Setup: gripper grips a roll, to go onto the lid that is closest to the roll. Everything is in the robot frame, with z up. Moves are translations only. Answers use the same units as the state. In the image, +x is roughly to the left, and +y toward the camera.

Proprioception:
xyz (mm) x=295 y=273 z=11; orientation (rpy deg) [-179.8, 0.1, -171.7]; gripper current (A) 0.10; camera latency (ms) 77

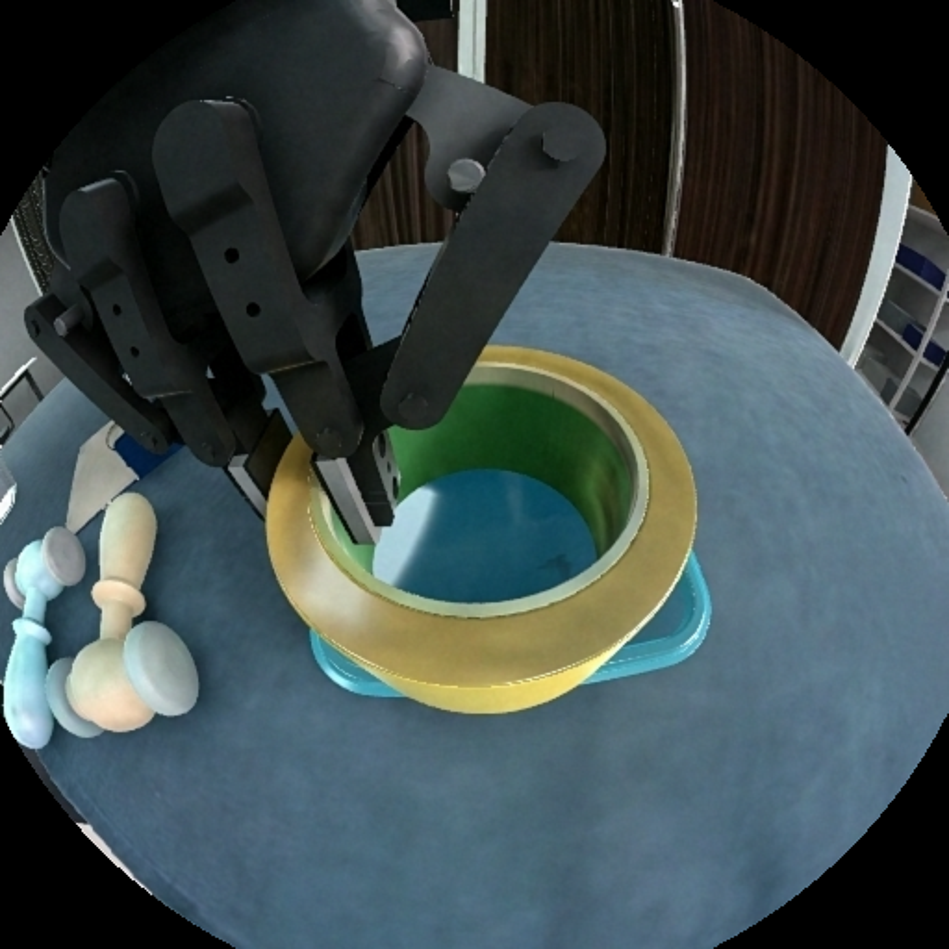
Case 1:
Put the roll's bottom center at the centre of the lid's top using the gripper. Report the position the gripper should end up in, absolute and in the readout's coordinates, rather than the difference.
x=288 y=259 z=6
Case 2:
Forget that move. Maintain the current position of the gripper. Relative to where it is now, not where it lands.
x=0 y=0 z=0
